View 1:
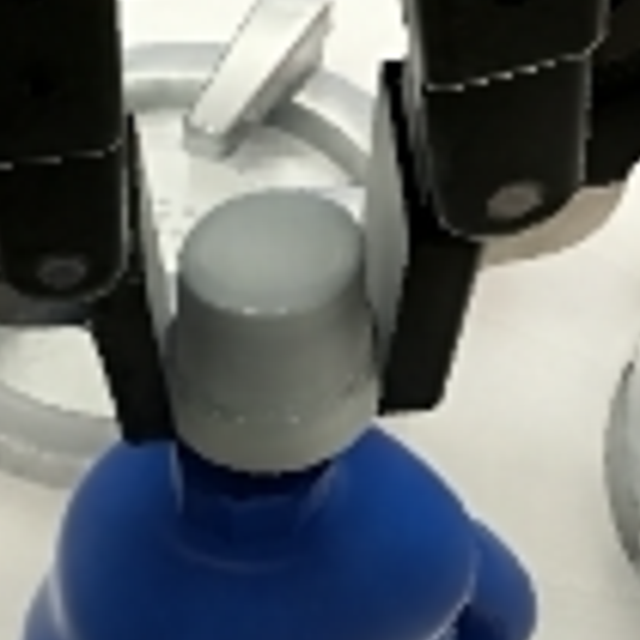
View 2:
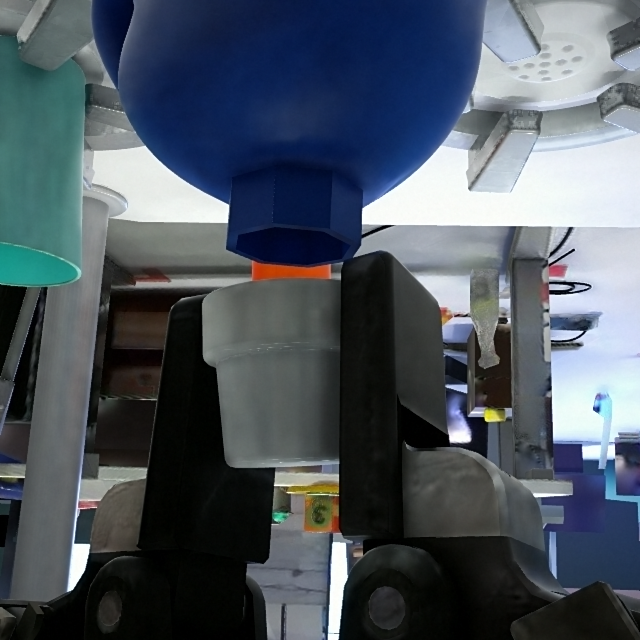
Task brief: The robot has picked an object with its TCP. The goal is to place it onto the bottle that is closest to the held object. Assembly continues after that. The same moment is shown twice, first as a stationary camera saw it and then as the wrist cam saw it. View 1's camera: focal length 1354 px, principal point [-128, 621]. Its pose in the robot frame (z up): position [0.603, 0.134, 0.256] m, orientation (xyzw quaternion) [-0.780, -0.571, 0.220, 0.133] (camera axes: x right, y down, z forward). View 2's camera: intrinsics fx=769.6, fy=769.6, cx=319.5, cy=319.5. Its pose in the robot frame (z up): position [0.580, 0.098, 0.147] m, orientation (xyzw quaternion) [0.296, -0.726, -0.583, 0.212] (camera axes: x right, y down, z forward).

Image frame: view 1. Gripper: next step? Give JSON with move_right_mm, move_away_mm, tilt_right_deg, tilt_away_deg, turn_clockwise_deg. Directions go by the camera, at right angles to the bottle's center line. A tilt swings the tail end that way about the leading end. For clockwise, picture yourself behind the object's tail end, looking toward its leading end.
{"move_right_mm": -1.6, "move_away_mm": -3.4, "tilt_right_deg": 4, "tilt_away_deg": -3, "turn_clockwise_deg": 0}
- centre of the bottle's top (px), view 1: [251, 444]
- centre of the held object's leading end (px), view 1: [270, 391]
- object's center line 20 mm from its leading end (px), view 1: [272, 271]
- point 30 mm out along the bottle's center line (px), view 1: [267, 281]
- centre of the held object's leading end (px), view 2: [289, 298]
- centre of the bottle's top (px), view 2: [292, 247]
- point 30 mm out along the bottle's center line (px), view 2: [282, 462]
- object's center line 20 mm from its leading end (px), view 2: [293, 438]
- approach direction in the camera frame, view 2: [0.04, -0.97, 0.23]
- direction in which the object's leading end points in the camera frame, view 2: [-0.04, -0.98, 0.20]
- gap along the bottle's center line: 6 mm
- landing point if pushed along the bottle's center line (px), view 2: [291, 256]
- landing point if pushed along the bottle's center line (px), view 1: [267, 422]

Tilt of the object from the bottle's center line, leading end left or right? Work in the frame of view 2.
left
